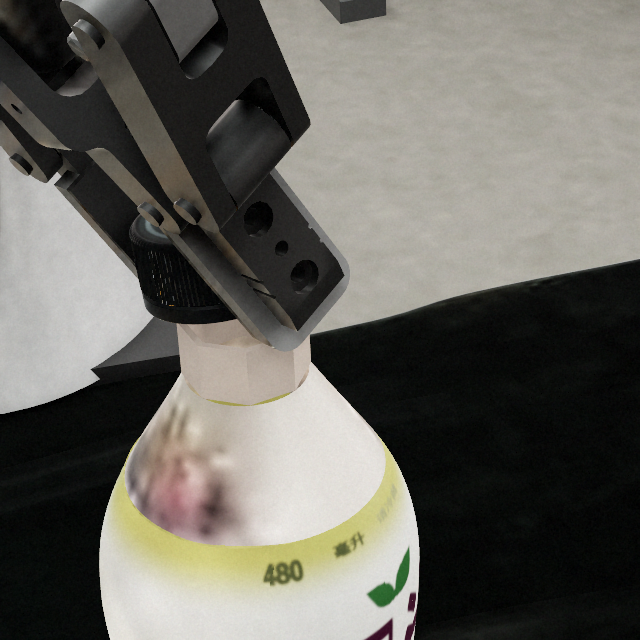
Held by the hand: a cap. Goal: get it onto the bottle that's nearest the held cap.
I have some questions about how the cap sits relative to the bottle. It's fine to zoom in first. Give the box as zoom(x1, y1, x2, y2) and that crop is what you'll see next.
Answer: zoom(100, 150, 390, 440)
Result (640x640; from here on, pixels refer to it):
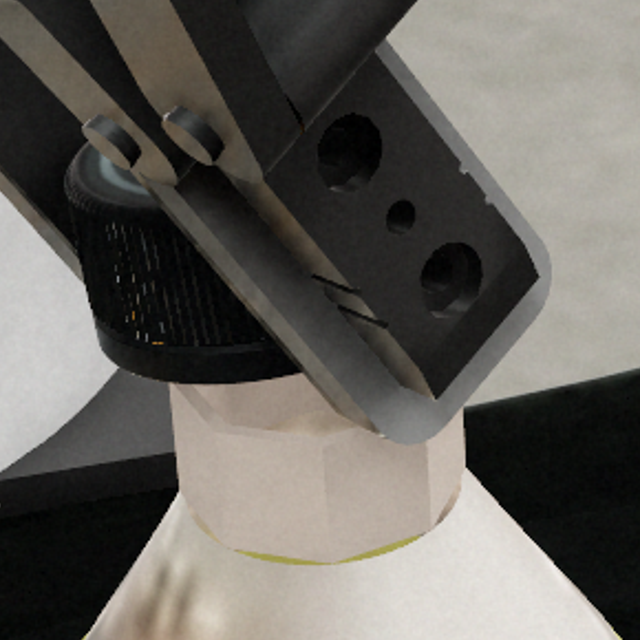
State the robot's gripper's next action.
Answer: Swing the cap's back end 7° to the right and 8° toward the viewer, pivoting on its leading end. Move the cap 3 mm to the right. Then slide it straight on.
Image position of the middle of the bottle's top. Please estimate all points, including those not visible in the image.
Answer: [313, 365]
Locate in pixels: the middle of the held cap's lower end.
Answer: [273, 303]
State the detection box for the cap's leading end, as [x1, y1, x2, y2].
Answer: [99, 227, 449, 386]
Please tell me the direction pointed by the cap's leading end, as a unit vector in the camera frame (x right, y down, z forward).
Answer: [0.17, 0.89, 0.43]
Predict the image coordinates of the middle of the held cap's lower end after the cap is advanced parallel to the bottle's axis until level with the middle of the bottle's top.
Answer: [278, 362]
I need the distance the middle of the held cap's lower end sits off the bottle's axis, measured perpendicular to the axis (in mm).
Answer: 3 mm
